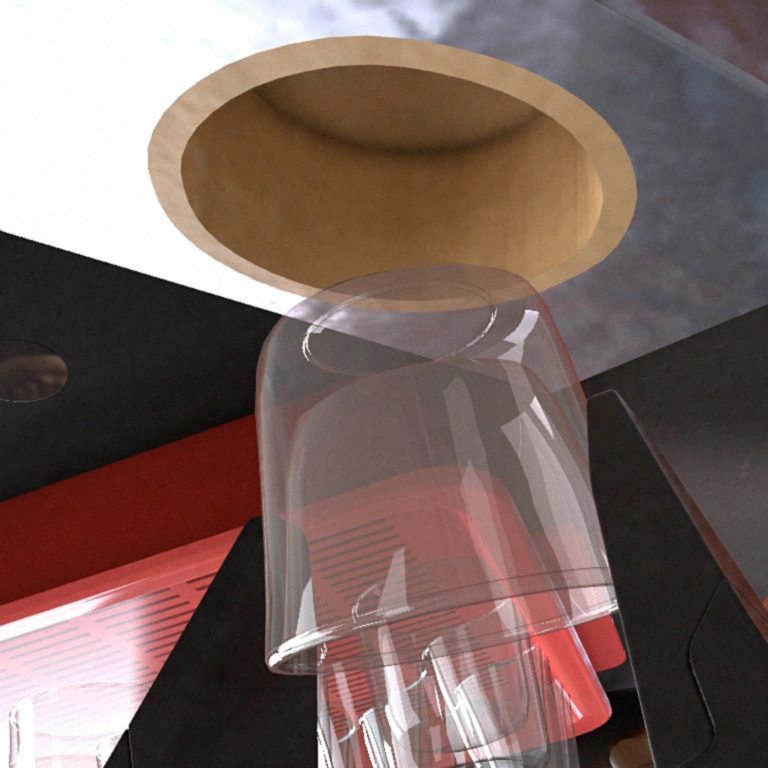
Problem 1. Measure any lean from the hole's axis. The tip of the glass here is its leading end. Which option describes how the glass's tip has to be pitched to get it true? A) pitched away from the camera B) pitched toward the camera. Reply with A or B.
B
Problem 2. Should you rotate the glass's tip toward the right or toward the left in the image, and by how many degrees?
Toward the right, 13.8°
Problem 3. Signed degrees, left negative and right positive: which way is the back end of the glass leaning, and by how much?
+13.8°
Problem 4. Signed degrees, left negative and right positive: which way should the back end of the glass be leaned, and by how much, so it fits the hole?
-13.8°
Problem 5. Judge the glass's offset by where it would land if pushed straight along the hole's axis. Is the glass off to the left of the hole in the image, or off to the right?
It's off to the right.
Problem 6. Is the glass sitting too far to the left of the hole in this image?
No
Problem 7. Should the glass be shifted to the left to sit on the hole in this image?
Yes
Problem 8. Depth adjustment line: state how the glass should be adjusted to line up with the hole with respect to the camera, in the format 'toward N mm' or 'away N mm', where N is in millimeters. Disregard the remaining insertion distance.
toward 24.9 mm
